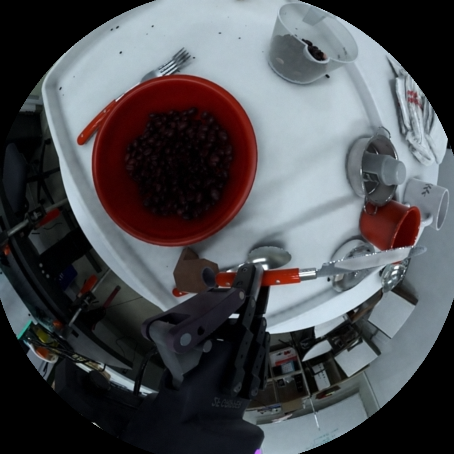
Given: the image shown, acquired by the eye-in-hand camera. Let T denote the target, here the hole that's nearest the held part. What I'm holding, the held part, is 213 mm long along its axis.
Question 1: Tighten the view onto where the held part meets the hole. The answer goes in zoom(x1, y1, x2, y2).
zoom(200, 230, 300, 330)
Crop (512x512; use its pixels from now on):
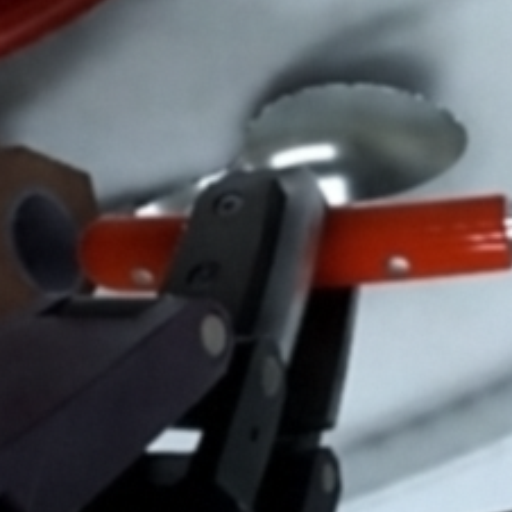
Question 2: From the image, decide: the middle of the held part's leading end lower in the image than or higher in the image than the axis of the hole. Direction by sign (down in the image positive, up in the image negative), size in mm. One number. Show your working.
Leading end at (85, 255), hole at (47, 244)
Gap along the axis ≈ 2.6 mm
Pushed straight in, it lands at (75, 255)
Its miss has a component of 11.1 px down in the image
Scale that way ≈ 4.76 px/mm
Offset = 11.1 / 4.76 = 2.3 mm
So: +2.3
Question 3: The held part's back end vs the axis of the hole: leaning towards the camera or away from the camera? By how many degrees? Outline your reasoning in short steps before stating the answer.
Leading end at (85, 255)
50 mm back along its center line: (310, 248)
If it were straight, that would be at (302, 249)
The difference has a component of 9.2 px away from the camera
At about 2.42 px/mm, that's 9.2 / 2.42 = 3.8 mm
Its back end leans asin(3.8 / 50) = 4° that way, so its leading end points towards the camera
So: Away, 4 degrees
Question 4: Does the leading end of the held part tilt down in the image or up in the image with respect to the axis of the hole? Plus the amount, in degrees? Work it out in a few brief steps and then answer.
Leading end at (85, 255)
50 mm back along its center line: (310, 248)
If it were straight, that would be at (302, 249)
The difference has a component of 0.2 px up in the image
At about 5.55 px/mm, that's 0.2 / 5.55 = 0.0 mm
Its back end leans asin(0.0 / 50) = 0° that way
So: 0 degrees
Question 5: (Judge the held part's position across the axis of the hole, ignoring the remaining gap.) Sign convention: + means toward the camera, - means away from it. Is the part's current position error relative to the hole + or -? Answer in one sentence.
The error is -.
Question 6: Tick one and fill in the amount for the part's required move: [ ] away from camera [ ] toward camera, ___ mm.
Toward camera, 8.6 mm
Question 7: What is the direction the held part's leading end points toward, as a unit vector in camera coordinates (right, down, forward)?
[-0.84, 0.18, 0.51]
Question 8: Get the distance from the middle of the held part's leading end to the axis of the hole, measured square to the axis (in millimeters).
9.0 mm
